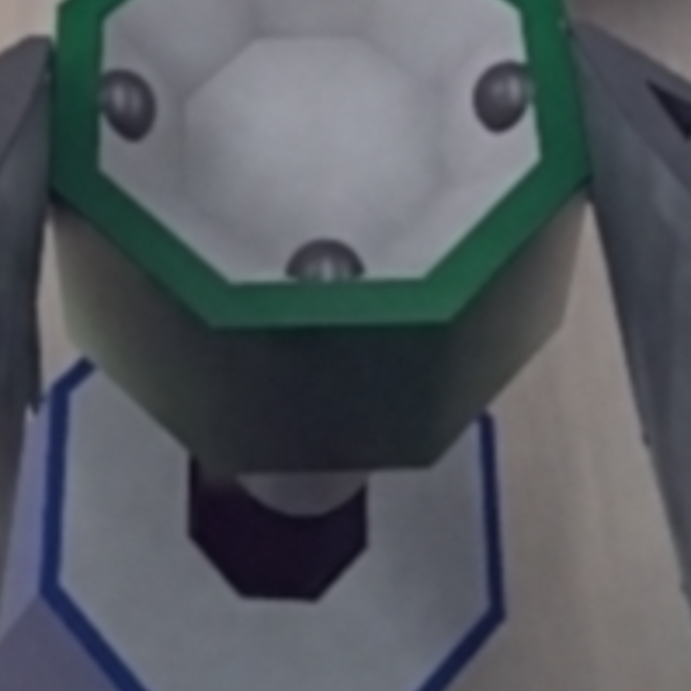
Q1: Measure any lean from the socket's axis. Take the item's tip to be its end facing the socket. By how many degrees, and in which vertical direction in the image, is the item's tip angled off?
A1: 12° down
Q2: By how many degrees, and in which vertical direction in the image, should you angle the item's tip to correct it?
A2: 12° up
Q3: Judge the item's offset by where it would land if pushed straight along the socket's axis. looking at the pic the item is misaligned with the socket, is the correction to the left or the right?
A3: to the right
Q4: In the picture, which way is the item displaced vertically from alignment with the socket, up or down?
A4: Up
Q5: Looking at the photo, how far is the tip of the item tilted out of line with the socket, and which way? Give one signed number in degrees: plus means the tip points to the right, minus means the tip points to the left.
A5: 14°
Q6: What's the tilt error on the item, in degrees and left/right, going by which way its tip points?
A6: 14° right
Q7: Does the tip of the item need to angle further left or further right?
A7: Further left
